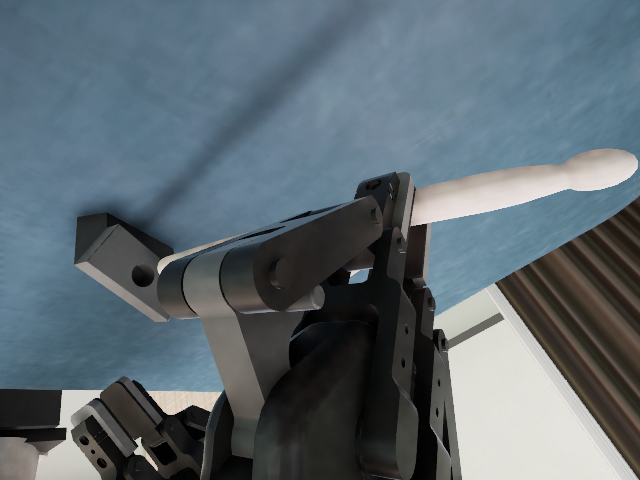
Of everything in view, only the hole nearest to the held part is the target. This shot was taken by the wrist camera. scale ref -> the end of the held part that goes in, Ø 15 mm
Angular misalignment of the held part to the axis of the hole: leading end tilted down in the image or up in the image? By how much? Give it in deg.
down, 1°
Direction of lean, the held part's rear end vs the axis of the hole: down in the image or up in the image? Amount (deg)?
up, 1°
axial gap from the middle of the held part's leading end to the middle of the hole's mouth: 16.8 mm
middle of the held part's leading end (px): [165, 268]
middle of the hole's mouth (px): [143, 275]
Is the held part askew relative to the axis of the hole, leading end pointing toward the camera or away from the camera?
toward
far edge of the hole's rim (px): [154, 273]
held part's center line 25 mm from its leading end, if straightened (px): [189, 263]
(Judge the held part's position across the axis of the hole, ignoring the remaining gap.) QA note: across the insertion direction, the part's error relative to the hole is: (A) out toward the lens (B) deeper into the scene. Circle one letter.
B
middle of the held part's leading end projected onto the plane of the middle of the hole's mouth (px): [151, 271]
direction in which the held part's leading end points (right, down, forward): [-0.83, 0.19, 0.52]
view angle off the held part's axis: 35°
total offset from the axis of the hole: 6.3 mm
